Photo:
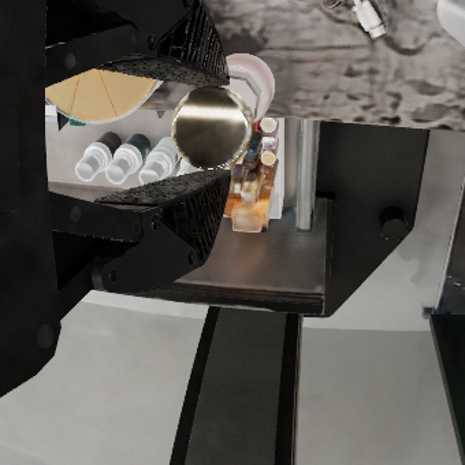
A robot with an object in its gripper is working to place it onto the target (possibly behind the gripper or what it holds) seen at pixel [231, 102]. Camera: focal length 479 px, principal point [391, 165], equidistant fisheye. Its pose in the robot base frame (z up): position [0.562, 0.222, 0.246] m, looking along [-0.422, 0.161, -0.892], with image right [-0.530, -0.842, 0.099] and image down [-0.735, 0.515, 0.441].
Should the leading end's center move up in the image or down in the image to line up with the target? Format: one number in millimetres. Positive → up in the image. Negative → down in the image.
1.0
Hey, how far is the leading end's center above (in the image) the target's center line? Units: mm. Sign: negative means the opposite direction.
-1.0
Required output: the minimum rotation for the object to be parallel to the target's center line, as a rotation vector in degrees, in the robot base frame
[-12, -17, 0]
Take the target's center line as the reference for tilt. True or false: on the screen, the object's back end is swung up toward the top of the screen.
True
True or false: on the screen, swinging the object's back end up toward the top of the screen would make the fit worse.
True
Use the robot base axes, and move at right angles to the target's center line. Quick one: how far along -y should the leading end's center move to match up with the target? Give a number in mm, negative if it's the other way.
0.7
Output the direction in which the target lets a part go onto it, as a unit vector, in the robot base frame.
[0.00, 0.00, -1.00]
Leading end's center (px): [216, 127]
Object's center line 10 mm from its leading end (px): [210, 128]
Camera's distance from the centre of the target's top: 23.2 cm
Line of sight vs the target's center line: 22°
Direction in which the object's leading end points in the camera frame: [-0.12, -0.09, 0.99]
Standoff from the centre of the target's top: 30.1 mm
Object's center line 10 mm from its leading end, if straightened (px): [210, 137]
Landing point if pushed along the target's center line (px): [231, 104]
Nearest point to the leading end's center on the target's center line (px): [216, 125]
